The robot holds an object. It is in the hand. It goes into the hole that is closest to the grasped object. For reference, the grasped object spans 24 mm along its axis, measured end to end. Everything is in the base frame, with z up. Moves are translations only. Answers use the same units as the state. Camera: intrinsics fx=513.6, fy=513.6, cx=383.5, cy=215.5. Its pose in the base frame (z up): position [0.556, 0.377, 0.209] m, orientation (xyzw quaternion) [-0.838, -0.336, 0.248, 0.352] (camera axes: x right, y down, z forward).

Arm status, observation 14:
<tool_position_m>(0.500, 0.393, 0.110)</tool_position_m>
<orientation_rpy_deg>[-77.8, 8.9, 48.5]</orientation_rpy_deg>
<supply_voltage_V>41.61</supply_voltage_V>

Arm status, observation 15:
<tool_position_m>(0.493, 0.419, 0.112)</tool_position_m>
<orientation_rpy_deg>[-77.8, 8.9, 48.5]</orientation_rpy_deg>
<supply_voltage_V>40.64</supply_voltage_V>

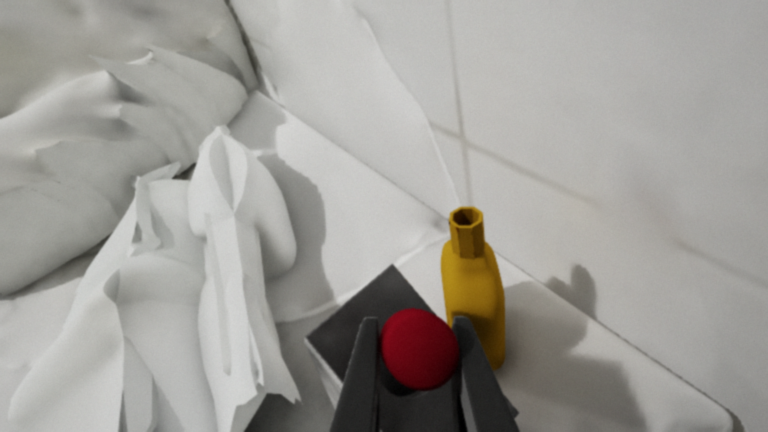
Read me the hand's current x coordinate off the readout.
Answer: 0.493
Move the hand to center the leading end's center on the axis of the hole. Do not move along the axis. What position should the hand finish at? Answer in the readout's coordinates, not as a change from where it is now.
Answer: (0.497, 0.419, 0.109)
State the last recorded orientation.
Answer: [-77.8, 8.9, 48.5]
